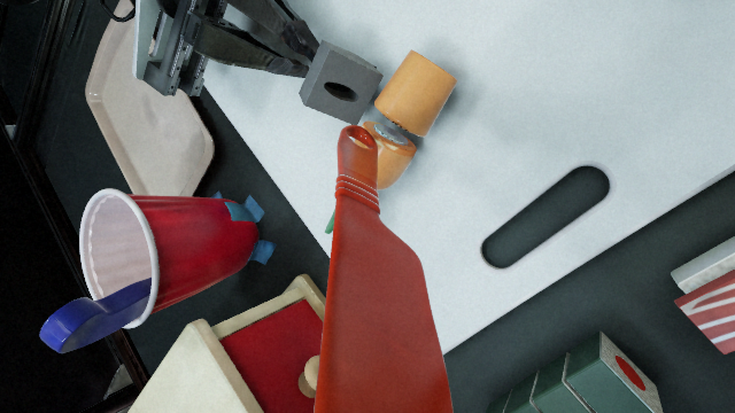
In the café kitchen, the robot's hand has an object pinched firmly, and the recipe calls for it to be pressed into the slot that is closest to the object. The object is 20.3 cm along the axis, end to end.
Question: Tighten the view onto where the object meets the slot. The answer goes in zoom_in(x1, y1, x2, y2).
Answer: zoom_in(300, 20, 500, 220)
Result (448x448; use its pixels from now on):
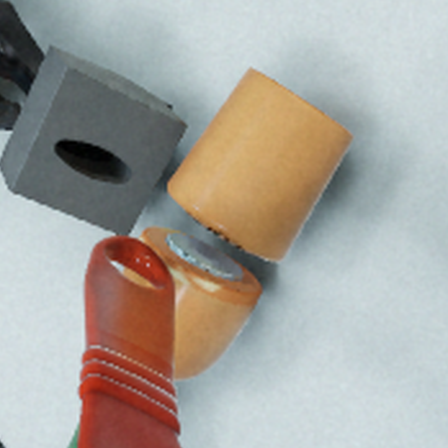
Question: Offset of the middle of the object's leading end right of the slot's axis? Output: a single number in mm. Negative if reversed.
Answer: 1
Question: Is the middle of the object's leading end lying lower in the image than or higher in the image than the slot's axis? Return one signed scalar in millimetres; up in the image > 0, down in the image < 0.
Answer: -11
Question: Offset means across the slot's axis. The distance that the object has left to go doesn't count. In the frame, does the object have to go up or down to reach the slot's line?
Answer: It has to go up in the frame.
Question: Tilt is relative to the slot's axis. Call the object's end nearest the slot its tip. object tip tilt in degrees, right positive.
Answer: 14
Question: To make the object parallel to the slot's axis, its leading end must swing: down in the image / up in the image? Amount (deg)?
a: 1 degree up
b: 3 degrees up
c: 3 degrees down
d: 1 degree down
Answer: b
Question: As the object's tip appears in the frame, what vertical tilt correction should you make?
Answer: Tip tilted up
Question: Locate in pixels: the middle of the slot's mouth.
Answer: (94, 162)
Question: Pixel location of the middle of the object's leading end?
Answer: (130, 248)
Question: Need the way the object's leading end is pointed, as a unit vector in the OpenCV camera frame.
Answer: [-0.05, -0.57, 0.82]
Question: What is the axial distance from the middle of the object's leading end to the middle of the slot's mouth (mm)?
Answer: 33
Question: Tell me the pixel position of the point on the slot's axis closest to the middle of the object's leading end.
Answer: (126, 209)
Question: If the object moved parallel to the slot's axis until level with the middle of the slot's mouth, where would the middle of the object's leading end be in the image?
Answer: (97, 198)
